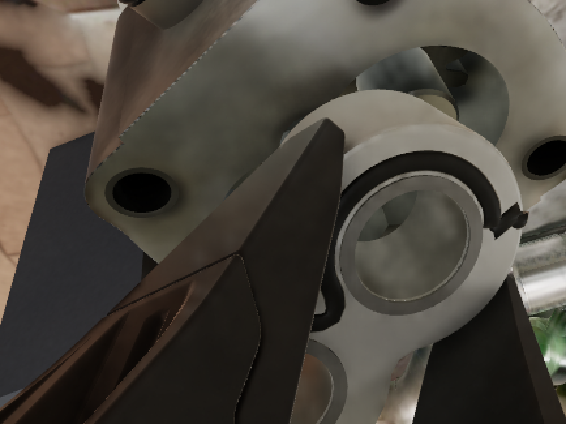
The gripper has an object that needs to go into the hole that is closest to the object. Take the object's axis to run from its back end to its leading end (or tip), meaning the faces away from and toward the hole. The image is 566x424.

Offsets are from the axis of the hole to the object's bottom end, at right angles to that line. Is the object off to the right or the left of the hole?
It's off to the left.
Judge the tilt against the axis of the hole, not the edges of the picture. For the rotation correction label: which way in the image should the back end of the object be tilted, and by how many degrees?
Left, 9°
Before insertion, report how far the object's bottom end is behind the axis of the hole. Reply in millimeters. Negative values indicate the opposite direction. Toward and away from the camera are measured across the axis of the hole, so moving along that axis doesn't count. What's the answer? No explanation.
-3.4
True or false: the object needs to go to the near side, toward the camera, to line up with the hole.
False
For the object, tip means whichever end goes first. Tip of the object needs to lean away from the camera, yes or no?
No
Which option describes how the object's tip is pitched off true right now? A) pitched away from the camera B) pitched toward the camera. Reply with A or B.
A
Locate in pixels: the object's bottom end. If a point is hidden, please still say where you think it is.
(310, 256)
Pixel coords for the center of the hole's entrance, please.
(361, 174)
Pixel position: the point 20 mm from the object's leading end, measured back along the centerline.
(339, 316)
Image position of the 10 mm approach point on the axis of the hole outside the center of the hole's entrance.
(372, 206)
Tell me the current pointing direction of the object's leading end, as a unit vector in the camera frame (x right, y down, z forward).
[-0.31, -0.29, 0.90]
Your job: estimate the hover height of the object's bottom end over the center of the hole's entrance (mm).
21.1 mm
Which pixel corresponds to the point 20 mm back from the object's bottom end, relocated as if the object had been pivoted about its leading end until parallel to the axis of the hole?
(328, 349)
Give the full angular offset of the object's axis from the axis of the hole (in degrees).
21°
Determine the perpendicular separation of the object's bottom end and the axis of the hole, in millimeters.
15.2 mm
